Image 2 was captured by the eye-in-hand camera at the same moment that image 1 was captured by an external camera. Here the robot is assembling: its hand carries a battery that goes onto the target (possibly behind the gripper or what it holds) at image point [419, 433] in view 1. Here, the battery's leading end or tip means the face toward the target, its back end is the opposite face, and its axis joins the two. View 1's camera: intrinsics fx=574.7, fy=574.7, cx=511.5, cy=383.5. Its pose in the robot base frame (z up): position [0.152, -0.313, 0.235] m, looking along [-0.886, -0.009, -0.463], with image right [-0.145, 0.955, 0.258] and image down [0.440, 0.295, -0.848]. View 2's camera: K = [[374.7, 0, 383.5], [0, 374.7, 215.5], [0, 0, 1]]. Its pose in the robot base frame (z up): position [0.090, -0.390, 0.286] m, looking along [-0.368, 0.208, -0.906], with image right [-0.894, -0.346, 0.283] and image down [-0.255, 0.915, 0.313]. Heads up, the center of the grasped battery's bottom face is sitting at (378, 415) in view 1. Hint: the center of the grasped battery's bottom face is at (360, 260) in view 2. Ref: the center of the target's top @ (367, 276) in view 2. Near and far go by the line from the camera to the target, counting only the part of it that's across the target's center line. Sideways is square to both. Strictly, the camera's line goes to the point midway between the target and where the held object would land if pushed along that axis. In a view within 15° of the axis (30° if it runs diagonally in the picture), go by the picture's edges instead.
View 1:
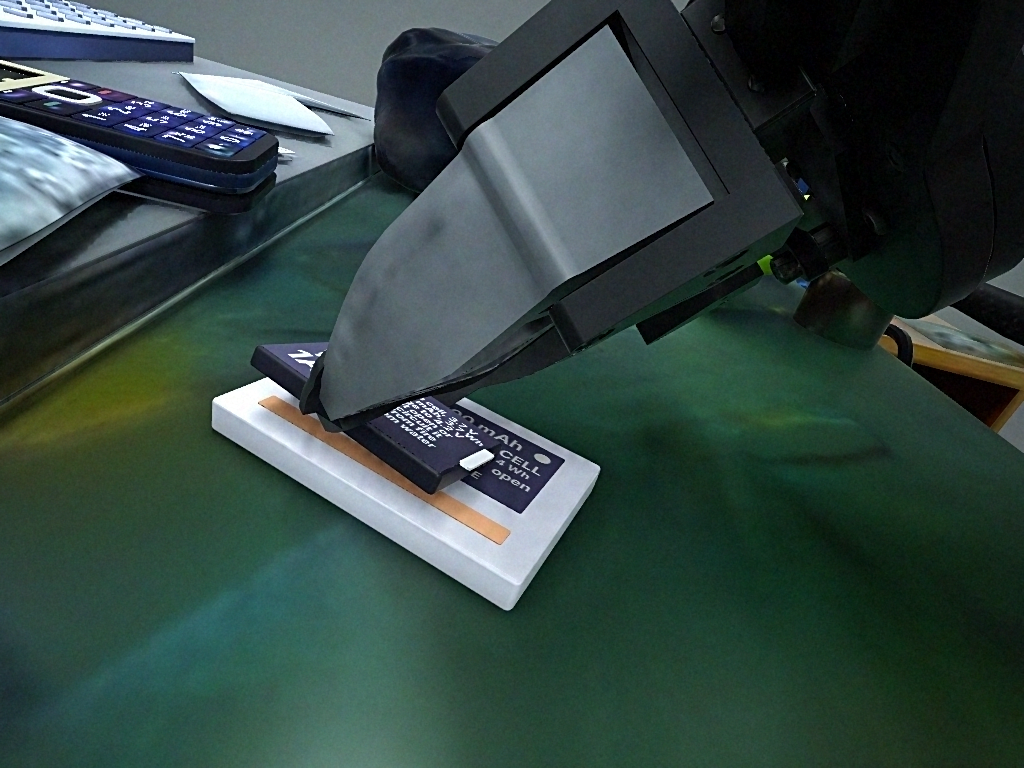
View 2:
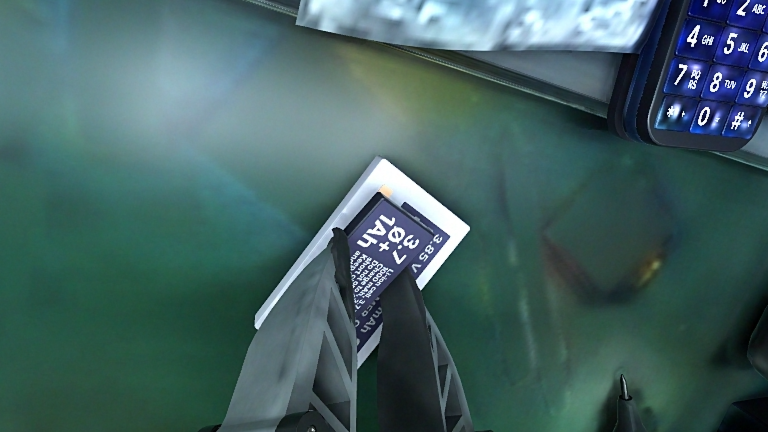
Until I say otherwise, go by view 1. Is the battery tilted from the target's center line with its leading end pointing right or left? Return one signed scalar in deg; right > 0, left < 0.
-13
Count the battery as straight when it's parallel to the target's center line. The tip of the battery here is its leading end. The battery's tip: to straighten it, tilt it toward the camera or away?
Away, by 10°.
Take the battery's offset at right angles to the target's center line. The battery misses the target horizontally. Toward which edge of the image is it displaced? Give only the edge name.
left
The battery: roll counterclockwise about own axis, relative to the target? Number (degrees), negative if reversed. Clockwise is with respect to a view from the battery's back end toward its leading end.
-1
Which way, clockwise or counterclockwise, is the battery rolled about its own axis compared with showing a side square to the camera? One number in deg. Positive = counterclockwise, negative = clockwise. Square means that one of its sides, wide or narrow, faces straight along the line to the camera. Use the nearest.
-27
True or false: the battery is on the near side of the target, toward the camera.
True
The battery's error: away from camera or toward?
Toward the camera.
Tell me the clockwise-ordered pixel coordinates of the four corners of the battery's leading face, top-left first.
(246, 363), (341, 356), (496, 461), (430, 498)
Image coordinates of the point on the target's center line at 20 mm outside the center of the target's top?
(434, 365)
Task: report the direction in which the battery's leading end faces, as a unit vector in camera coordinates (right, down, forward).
[-0.45, 0.85, 0.26]
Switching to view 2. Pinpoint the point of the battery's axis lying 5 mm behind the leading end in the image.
(365, 268)
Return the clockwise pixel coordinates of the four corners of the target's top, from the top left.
(383, 156), (472, 228), (354, 375), (252, 328)
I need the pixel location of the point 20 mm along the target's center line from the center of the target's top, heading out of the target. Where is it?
(381, 301)
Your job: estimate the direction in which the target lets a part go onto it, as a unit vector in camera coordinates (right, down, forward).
[-0.28, -0.31, 0.91]
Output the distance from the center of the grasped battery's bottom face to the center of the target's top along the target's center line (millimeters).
7.3
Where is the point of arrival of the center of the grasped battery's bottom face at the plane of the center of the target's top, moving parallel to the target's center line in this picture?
(356, 252)
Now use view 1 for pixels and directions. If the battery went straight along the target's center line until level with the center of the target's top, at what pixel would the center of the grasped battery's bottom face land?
(374, 440)
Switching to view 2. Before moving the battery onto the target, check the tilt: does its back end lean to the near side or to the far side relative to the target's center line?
Far side
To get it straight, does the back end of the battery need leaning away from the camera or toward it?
Toward the camera
